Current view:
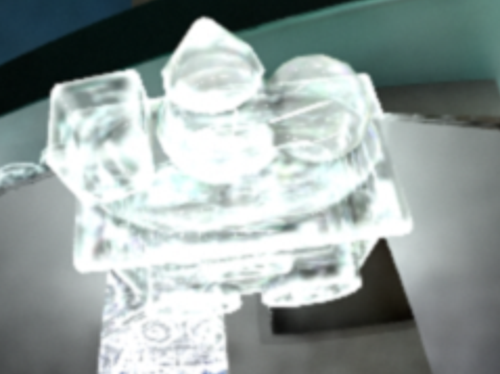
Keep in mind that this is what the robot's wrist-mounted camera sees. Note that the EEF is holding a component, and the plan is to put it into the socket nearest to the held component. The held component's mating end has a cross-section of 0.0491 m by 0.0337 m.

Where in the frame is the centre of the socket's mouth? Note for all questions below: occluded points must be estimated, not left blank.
x=352, y=265

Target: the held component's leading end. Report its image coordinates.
x=247, y=249

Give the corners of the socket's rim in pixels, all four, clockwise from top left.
x=259, y=216, x=423, y=197, x=444, y=314, x=272, y=338

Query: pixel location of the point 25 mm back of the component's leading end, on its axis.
x=237, y=210

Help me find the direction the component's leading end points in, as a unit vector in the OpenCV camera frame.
[0.17, 0.39, 0.90]

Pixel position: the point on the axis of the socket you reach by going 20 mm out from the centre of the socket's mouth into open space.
x=363, y=249

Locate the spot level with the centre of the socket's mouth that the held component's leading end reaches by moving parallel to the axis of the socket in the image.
x=252, y=268

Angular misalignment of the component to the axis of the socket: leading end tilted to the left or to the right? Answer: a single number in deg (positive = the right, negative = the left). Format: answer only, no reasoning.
0

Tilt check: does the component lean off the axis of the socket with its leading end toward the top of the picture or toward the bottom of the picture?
down

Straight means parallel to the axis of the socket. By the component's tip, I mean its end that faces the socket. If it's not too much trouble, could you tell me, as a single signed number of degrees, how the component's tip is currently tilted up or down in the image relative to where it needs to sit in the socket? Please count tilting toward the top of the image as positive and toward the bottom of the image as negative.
-4°

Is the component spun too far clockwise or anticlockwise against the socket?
anticlockwise

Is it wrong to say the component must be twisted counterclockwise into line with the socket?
Yes

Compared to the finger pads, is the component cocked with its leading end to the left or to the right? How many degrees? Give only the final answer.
1° right
